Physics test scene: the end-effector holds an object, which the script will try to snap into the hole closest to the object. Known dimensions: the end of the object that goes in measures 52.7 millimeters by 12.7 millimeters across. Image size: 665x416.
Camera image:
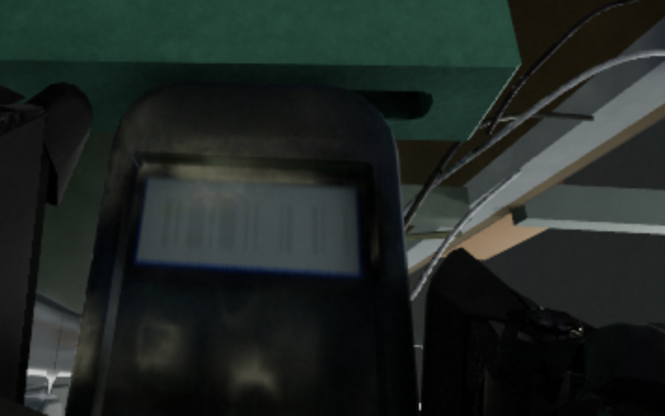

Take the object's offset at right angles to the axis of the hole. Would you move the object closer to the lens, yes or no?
No

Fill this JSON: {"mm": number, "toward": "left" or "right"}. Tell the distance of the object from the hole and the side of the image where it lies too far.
{"mm": 8.3, "toward": "left"}

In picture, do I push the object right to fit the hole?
Yes

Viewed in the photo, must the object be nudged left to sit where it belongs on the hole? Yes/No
No
